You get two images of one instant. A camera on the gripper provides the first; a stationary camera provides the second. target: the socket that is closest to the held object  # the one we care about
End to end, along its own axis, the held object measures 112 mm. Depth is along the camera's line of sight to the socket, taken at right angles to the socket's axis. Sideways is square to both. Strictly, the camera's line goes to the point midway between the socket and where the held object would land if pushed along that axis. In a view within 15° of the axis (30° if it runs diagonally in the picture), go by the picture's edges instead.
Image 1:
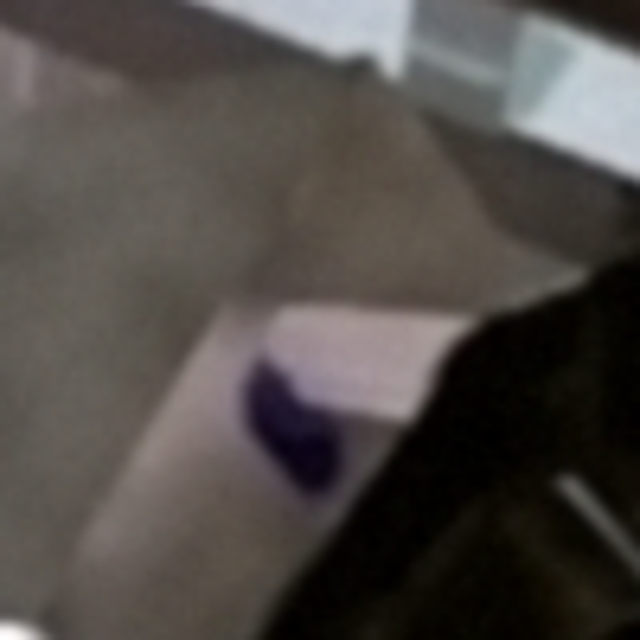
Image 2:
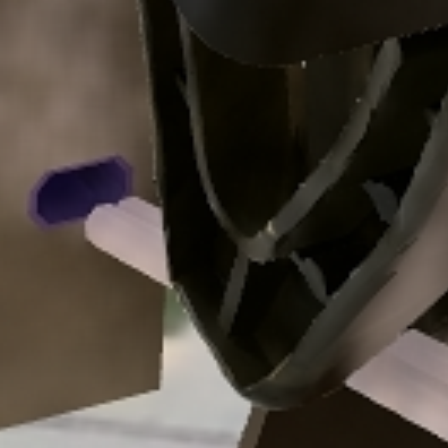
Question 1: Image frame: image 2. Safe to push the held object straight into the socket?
No. Swing the held object's rear end 10° down in the image and 8° away from the camera, pivoting on its leading end. Move the held object 3 mm towards the camera. Then guide it straight in.
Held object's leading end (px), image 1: [304, 354]
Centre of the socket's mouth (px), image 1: [294, 430]
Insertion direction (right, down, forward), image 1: [-0.82, 0.13, 0.56]
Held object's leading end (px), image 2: [116, 222]
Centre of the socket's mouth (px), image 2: [81, 192]
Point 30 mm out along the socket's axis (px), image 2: [297, 405]
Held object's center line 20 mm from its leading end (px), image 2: [268, 300]
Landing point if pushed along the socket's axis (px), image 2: [110, 216]
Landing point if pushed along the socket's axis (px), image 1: [290, 355]
